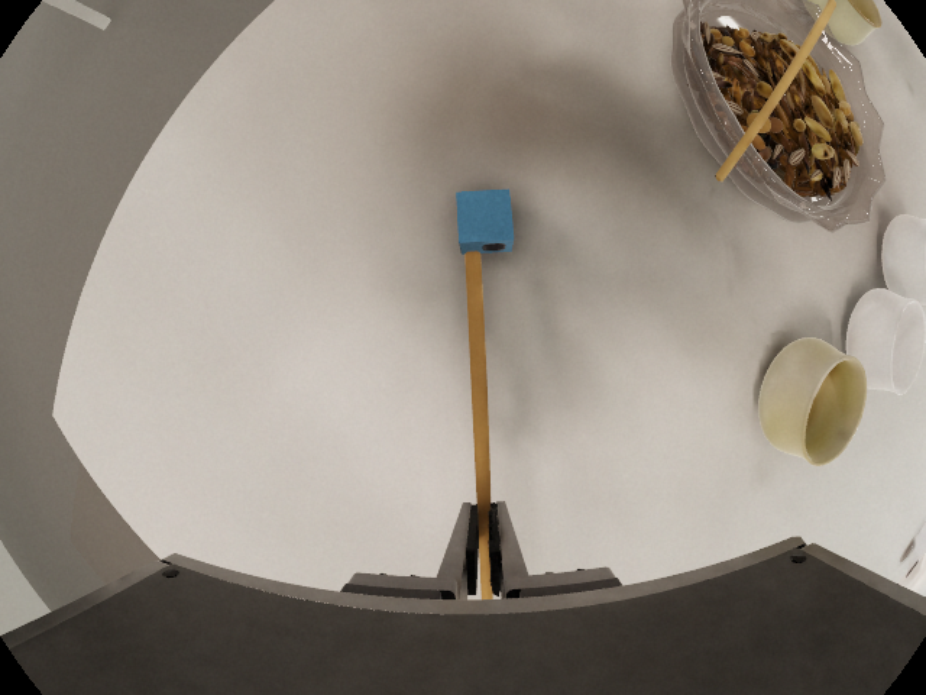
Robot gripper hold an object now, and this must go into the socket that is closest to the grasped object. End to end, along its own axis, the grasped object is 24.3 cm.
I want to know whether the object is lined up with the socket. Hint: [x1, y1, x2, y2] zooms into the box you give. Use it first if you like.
[400, 190, 550, 340]
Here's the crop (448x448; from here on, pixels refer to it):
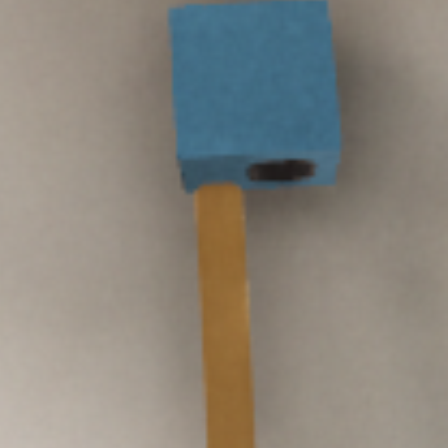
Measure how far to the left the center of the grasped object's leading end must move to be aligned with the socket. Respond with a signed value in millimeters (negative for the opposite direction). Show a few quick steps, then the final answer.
Leading end at (218, 187), socket at (281, 171)
Gap along the axis ≈ 3.2 mm
Pushed straight in, it lands at (217, 167)
Its miss has a component of 64.0 px to the left
Scale that way ≈ 6.76 px/mm
Offset = 64.0 / 6.76 = 9.5 mm
Answer: -9.5
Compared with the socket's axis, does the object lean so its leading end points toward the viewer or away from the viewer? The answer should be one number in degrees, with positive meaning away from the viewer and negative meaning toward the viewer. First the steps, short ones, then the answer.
If it were straight, the object would be seen about 72° from end-on
It's seen about 76° from end-on
Its tail end leans 76 - 72 = 4° away from the viewer, so its leading end points toward the viewer
Answer: -4
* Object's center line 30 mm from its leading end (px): (229, 392)
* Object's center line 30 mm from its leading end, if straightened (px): (230, 390)
